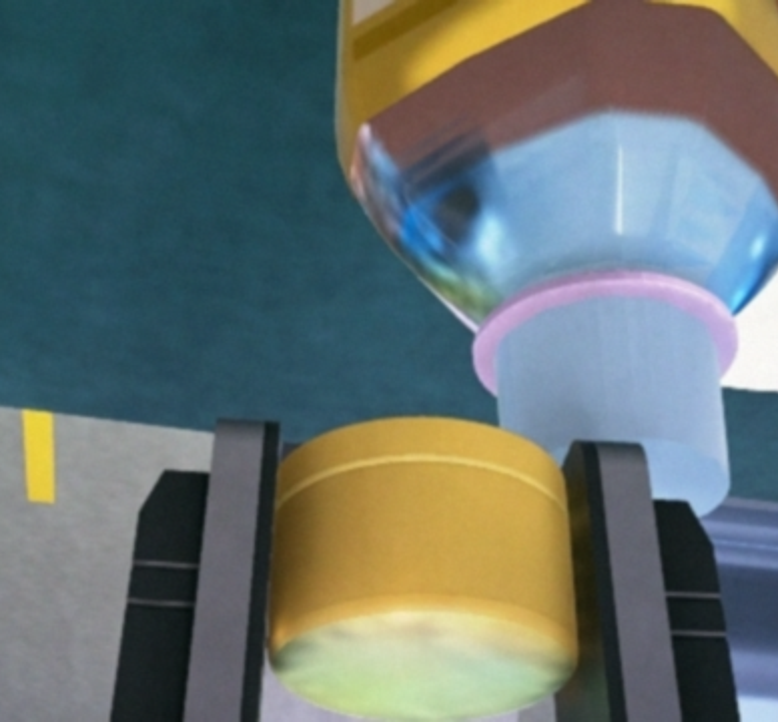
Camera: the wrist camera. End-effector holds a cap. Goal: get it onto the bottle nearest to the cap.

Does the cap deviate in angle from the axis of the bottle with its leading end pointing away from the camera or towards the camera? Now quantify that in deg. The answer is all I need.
away, 1°

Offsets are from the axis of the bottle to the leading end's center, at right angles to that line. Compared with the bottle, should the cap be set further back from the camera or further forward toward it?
Further back

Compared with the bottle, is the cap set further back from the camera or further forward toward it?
Further forward

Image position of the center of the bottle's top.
(616, 490)

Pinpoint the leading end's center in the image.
(417, 490)

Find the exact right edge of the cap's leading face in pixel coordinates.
(565, 484)

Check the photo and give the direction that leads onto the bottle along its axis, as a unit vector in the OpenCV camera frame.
[0.04, -0.84, 0.53]

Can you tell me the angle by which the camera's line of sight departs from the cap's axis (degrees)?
62°

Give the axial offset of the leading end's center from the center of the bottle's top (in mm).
8.8 mm

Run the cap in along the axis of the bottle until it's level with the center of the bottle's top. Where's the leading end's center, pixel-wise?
(417, 421)

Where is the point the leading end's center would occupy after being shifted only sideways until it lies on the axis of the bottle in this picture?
(621, 557)
